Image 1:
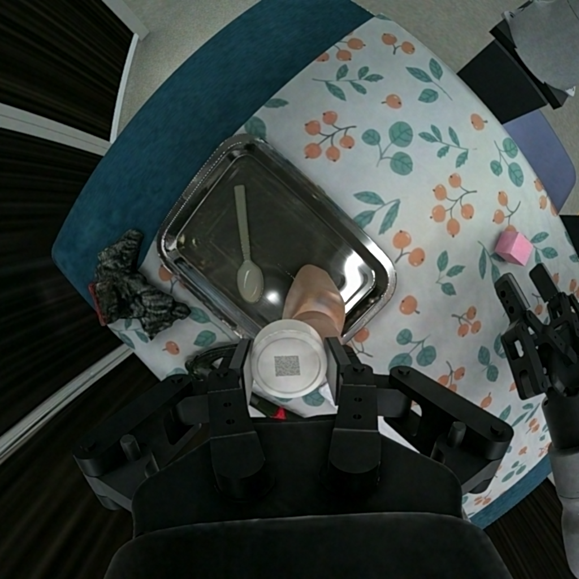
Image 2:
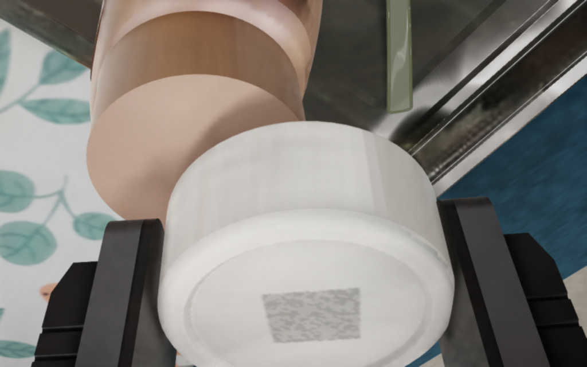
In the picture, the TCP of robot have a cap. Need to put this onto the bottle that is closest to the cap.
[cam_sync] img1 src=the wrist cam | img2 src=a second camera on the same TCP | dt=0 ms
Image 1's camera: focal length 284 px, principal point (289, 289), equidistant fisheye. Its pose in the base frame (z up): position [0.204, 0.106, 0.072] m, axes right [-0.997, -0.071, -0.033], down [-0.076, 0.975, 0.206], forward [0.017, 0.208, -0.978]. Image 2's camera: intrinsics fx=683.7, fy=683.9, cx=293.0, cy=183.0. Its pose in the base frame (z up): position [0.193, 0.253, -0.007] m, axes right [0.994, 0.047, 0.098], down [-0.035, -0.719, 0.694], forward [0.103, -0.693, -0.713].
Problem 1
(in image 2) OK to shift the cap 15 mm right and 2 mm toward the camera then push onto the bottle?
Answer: No. That move goes the wrong way. Tilt the cap's tail end 4° right, pivoting on its leading end. Shift the cap 15 mm left and 2 mm toward the camera. Then guide it straight on.
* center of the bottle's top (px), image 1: (313, 347)
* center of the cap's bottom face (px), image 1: (288, 352)
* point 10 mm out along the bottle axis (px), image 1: (314, 353)
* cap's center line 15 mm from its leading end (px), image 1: (288, 364)
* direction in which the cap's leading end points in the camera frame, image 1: [-0.03, -0.21, 0.98]
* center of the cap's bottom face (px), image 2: (302, 223)
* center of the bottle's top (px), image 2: (201, 167)
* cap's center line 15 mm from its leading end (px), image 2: (307, 303)
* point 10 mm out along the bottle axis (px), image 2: (201, 210)
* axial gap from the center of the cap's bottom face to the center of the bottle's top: 13 mm
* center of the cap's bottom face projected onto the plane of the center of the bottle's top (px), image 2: (293, 167)
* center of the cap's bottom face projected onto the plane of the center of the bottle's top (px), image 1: (288, 344)
